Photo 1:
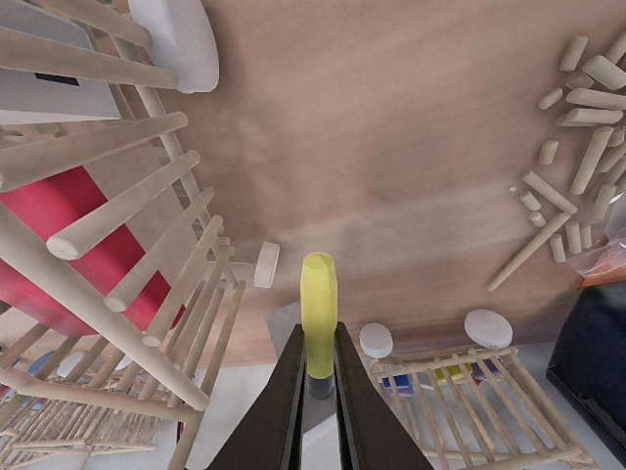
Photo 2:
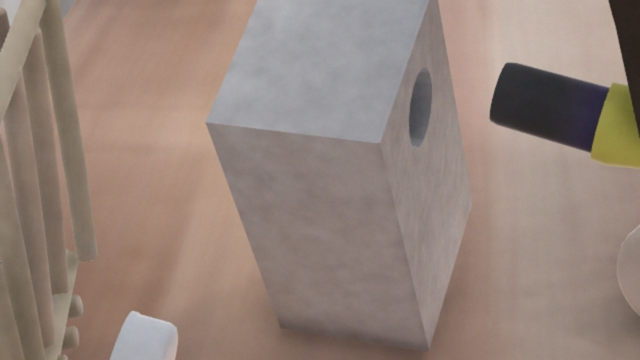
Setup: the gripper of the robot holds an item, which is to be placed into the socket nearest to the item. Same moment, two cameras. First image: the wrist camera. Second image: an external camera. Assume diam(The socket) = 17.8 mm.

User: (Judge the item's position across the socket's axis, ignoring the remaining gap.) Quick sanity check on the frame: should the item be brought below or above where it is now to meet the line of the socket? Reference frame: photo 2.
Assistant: Below
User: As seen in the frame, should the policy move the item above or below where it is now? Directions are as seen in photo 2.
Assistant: Below
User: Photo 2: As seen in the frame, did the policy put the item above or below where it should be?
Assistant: Above
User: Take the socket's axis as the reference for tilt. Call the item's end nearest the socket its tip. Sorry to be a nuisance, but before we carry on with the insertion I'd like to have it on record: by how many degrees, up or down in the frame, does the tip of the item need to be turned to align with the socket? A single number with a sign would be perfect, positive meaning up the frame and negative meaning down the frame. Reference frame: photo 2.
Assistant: -9.3°
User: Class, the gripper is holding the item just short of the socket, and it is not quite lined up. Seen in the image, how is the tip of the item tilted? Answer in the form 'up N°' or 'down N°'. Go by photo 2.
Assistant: up 9.3°
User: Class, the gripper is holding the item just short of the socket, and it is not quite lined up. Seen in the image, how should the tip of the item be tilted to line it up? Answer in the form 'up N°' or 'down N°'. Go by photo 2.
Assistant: down 9.3°
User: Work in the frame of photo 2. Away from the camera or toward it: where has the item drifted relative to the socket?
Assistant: Toward it
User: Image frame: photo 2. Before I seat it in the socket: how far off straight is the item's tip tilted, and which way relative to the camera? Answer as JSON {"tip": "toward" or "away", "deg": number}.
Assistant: {"tip": "toward", "deg": 3.2}
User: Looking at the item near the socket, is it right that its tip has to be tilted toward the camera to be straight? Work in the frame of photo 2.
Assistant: No
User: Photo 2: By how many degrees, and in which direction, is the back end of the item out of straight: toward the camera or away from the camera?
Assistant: 3.2°, away from the camera
